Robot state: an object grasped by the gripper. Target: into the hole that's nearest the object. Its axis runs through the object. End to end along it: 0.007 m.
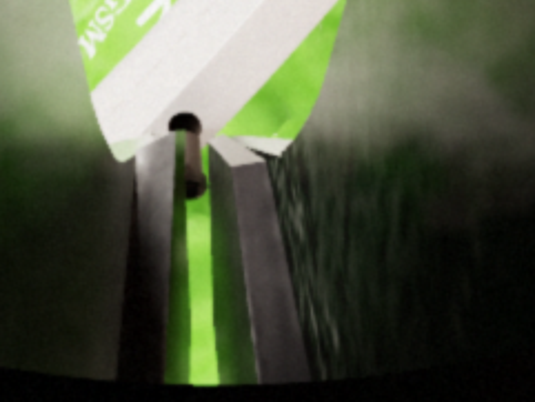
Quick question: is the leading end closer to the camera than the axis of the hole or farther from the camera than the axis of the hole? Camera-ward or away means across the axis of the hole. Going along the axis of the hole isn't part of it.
Farther
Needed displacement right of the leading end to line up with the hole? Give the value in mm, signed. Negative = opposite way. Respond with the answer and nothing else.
0.2
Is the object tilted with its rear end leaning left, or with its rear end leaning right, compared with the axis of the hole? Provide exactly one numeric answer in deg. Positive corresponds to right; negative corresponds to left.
1
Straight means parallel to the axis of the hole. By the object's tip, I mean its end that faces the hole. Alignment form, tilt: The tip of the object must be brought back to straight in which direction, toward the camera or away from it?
The tip must be brought back 22° away from the camera.
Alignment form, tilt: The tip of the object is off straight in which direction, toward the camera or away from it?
The tip is off straight by 22° toward the camera.
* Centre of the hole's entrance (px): (185, 127)
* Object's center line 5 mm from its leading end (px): (187, 176)
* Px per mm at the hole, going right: 7.6
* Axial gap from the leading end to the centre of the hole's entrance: 2.0 mm
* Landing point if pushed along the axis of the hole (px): (183, 133)
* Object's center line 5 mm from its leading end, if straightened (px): (185, 164)
